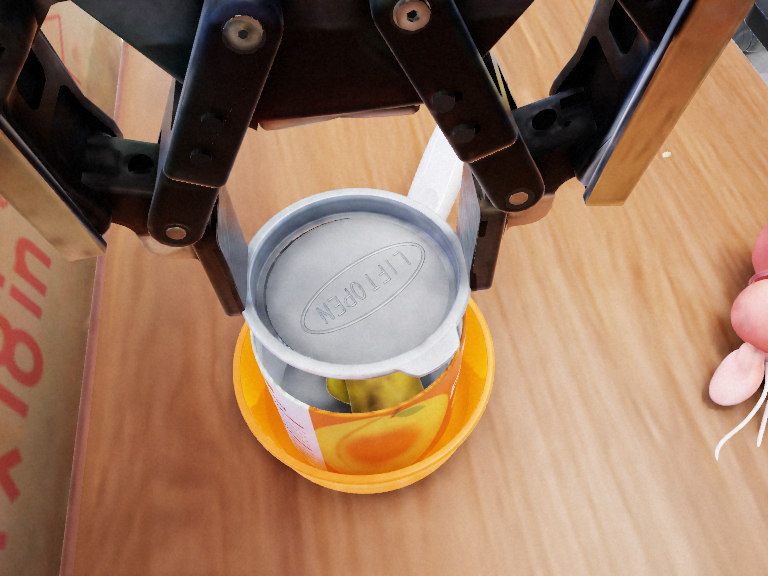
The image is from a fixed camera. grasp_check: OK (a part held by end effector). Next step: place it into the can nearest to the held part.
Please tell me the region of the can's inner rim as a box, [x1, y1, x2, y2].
[253, 235, 461, 412]

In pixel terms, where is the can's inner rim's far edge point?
[349, 236]

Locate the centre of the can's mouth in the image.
[358, 317]

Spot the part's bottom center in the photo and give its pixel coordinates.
[356, 289]

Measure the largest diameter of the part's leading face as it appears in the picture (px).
205

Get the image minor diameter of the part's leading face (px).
166

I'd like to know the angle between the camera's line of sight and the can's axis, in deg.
32

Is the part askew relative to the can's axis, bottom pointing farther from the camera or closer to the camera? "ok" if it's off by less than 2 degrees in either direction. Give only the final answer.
ok

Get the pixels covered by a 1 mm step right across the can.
3.4

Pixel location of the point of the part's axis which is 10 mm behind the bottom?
[354, 269]

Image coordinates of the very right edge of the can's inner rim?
[461, 305]

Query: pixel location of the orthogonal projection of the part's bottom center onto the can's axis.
[357, 308]

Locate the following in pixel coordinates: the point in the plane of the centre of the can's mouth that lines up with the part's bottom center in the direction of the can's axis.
[357, 299]

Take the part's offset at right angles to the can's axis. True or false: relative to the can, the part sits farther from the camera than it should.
True

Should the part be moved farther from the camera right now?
No

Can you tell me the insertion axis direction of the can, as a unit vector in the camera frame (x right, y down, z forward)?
[0.03, 0.56, 0.83]

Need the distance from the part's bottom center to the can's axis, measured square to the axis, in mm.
6
